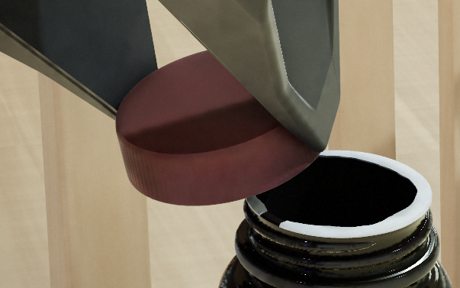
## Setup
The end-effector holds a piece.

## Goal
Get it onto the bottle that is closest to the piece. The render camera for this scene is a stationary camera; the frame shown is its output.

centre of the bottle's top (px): (338, 190)
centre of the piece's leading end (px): (228, 146)
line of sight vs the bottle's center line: 63°
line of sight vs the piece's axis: 60°
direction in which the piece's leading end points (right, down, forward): [0.20, 0.84, 0.50]
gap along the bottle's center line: 5.2 mm
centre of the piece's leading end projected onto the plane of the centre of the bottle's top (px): (228, 170)
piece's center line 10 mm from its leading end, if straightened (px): (228, 100)

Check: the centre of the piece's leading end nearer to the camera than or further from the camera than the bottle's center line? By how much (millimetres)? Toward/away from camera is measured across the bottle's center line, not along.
further, 7.7 mm

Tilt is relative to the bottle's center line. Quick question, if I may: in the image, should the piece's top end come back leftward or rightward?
It should come back 13° rightward.

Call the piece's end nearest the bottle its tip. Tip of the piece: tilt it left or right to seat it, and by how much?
Left by 13°

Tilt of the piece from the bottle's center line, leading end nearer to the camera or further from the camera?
further

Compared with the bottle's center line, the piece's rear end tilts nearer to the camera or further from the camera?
nearer
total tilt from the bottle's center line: 14°
